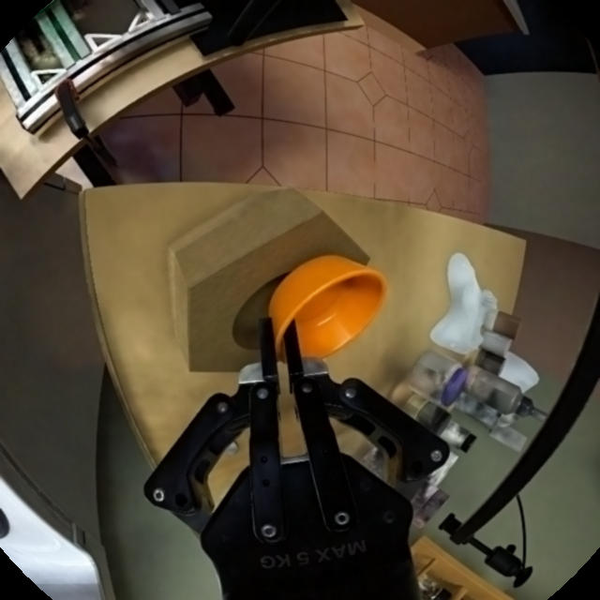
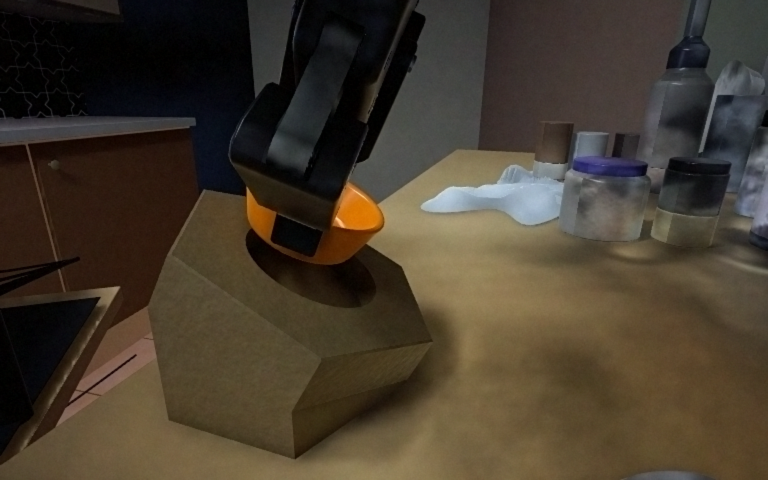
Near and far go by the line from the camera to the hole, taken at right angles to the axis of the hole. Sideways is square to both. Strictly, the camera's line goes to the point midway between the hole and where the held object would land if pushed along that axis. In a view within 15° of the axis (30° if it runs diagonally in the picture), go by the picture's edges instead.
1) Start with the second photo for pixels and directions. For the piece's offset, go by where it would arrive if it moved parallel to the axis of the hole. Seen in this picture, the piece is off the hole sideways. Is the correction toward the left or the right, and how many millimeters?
Toward the right, 13.1 mm
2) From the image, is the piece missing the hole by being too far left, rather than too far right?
Yes
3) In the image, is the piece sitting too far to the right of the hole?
No
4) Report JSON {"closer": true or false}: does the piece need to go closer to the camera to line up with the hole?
{"closer": true}
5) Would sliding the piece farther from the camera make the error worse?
Yes
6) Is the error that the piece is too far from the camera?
Yes
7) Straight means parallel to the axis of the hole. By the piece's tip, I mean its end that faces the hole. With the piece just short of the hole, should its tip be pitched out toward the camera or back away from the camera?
Out toward the camera
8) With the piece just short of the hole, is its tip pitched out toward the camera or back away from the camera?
Back away from the camera
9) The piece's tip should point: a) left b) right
a
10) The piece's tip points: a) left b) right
b
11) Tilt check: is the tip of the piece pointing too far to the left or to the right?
right
